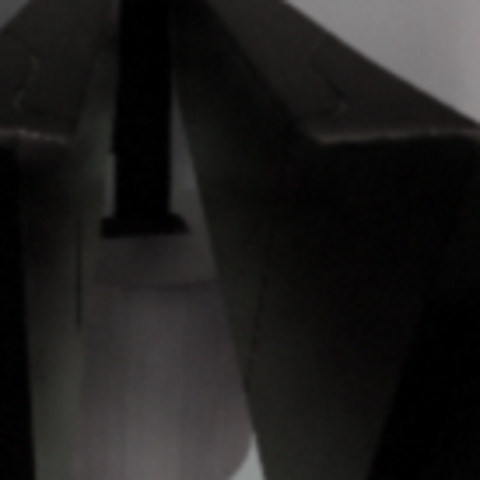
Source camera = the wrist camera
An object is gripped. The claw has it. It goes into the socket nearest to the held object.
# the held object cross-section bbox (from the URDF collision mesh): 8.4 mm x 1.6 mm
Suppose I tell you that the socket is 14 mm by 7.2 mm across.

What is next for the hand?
Turn the object 18° counterclockwise, as seen from its tail end. Then push it straight in.
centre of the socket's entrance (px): (141, 225)
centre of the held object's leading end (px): (141, 220)
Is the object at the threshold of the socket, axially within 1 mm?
yes
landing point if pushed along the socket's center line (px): (141, 225)
